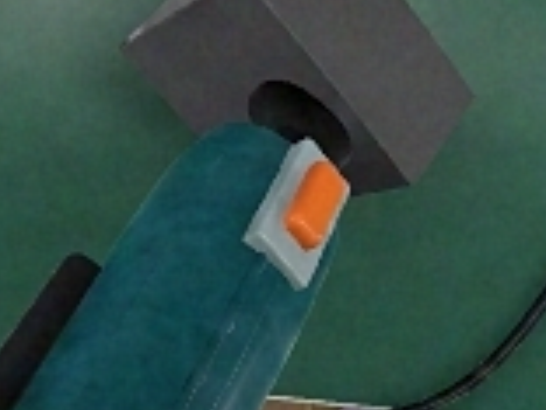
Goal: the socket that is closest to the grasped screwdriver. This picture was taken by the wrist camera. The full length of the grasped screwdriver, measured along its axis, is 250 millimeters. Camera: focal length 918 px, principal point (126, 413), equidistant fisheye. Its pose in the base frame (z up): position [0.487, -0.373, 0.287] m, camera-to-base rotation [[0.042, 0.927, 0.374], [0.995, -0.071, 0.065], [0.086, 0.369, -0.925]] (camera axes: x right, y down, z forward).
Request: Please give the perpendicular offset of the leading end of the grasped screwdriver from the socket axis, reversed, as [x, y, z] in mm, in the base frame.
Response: [0.2, -0.1, -0.4]
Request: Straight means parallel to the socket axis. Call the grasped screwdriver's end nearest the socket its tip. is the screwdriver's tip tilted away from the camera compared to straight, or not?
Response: yes
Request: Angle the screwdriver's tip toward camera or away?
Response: toward
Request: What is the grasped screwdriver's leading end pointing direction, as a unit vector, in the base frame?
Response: [-0.46, 0.50, -0.73]
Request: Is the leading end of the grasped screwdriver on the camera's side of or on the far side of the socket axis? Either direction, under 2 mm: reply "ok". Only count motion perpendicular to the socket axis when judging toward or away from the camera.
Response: ok
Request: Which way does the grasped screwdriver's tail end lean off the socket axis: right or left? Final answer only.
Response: right
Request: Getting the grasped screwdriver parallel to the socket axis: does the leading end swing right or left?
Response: right
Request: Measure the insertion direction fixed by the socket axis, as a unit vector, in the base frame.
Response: [-0.60, 0.66, -0.45]
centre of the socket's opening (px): (298, 128)
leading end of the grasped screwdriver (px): (288, 140)
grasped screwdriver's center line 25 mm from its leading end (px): (252, 204)
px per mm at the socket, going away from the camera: 2.4
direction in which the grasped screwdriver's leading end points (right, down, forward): [0.42, -0.73, 0.53]
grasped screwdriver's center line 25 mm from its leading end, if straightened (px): (227, 215)
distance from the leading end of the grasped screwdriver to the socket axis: 0.5 mm
